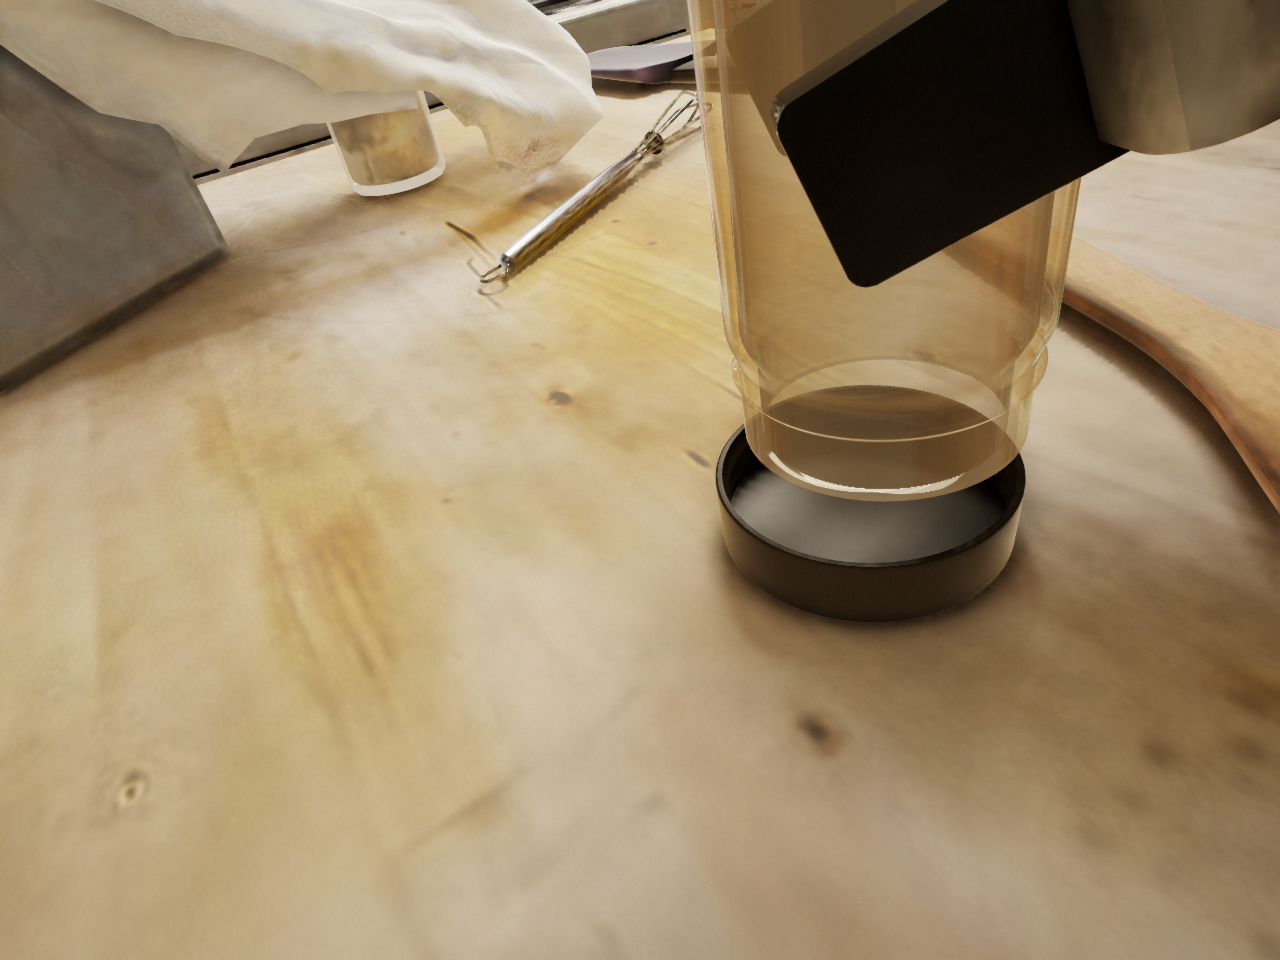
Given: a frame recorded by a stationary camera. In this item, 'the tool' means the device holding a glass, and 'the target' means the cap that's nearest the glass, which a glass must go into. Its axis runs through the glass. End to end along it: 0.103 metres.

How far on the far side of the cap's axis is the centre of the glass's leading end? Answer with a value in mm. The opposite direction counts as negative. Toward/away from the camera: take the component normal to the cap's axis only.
5
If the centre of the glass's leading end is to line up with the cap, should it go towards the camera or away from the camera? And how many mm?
towards, 5 mm
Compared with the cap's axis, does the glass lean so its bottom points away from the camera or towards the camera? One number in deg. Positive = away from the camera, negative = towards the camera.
-1
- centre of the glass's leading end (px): (879, 417)
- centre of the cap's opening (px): (862, 463)
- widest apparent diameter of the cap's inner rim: 294 px
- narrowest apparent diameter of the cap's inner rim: 174 px
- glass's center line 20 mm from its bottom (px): (881, 306)
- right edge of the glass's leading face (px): (1027, 416)
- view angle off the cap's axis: 52°
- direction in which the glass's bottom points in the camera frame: [0.17, 0.79, 0.59]
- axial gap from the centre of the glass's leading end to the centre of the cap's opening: 6 mm
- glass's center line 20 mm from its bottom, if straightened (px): (882, 307)
